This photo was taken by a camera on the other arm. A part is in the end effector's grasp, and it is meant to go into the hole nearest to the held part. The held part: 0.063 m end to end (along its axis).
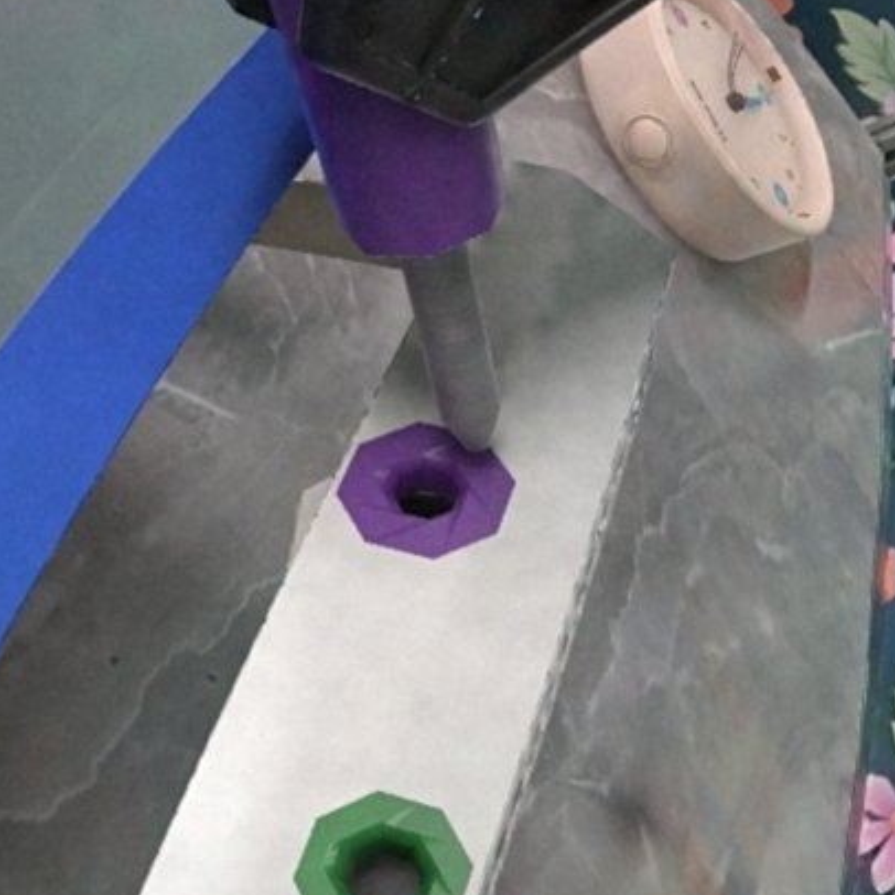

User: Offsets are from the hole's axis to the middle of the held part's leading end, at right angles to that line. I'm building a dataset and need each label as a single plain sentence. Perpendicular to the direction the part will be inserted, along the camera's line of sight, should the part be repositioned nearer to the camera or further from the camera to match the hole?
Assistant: It should be repositioned nearer to the camera.

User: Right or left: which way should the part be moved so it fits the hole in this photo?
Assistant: left

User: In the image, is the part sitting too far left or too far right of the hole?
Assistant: Right

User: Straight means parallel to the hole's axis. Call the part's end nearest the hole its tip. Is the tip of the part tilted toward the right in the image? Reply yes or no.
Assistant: yes

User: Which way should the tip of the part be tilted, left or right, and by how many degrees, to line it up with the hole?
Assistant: Left, 11 degrees

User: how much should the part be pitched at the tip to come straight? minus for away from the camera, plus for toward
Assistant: -2°
